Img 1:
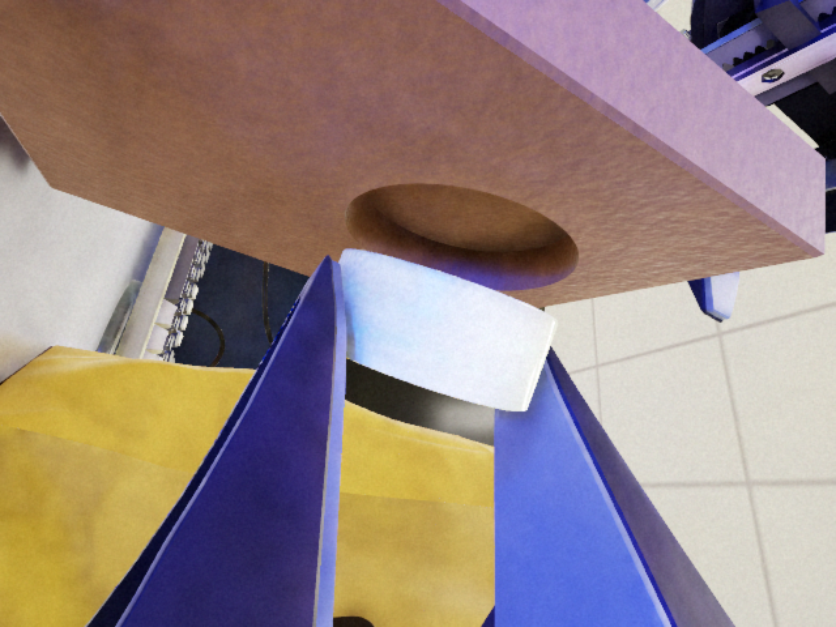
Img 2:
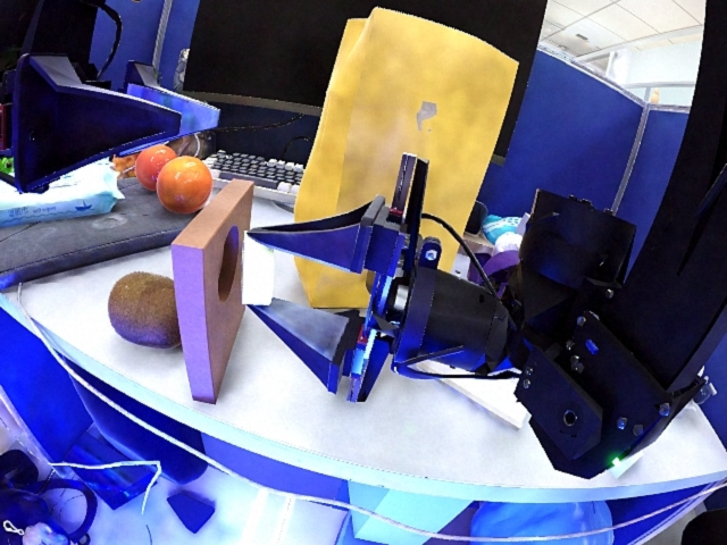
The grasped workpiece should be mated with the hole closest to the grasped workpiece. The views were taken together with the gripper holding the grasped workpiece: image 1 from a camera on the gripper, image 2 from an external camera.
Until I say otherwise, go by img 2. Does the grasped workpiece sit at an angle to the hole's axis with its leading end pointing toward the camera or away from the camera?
Toward
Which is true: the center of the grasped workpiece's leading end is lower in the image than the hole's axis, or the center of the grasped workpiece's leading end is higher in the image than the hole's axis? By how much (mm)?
Lower, 0.6 mm
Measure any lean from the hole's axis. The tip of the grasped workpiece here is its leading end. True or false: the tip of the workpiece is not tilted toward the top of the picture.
True
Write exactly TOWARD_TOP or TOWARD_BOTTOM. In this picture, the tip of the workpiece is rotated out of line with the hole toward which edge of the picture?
TOWARD_BOTTOM
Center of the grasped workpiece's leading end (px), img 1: (449, 287)
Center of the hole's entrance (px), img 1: (457, 248)
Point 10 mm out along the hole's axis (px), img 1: (448, 293)
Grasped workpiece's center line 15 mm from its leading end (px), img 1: (425, 357)
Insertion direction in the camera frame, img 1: [0.21, -0.95, 0.23]
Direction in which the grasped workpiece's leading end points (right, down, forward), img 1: [0.32, -0.95, 0.01]
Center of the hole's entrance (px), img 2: (229, 264)
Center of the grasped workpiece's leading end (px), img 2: (242, 267)
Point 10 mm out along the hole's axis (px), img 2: (244, 266)
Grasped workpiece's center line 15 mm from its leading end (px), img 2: (265, 268)
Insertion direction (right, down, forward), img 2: [-0.97, -0.16, -0.18]
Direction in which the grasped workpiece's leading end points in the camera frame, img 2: [-0.92, -0.03, -0.38]
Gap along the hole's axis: 8.8 mm
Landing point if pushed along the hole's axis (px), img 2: (228, 265)
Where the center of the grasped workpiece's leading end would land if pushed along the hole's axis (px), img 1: (458, 247)
